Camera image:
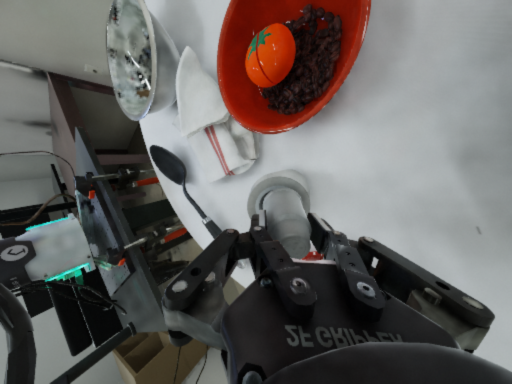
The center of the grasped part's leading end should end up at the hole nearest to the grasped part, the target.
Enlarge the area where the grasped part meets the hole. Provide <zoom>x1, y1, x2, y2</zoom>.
<zoom>240, 140, 360, 260</zoom>
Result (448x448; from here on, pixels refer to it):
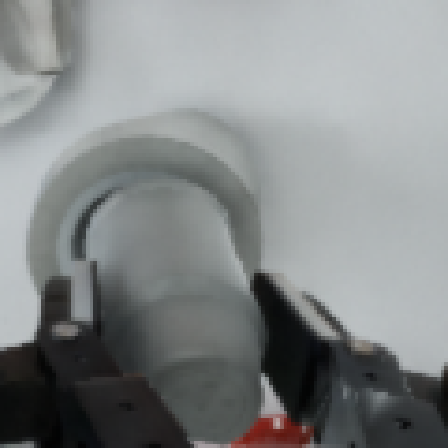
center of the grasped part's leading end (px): (157, 242)
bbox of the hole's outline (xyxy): [70, 183, 215, 315]
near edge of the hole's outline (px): (128, 184)
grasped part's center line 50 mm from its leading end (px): (181, 343)
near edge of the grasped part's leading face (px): (144, 176)
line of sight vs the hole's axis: 24°
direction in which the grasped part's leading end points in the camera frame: [0.03, -0.41, 0.91]
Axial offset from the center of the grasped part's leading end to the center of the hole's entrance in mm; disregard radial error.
Hard to tell at this size: probably 0 to 19 mm. A closer look would settle it.
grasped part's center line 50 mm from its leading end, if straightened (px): (178, 324)
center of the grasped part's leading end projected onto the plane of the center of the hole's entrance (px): (157, 239)
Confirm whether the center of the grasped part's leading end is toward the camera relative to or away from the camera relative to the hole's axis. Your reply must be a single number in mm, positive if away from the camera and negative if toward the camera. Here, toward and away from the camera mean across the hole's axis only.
-3.5
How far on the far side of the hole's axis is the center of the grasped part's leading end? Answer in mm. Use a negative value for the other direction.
-3.5
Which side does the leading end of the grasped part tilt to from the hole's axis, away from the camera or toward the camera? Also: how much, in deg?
toward, 6°
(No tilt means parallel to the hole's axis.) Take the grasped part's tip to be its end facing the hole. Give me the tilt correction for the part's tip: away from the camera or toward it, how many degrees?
Away from the camera, 6°
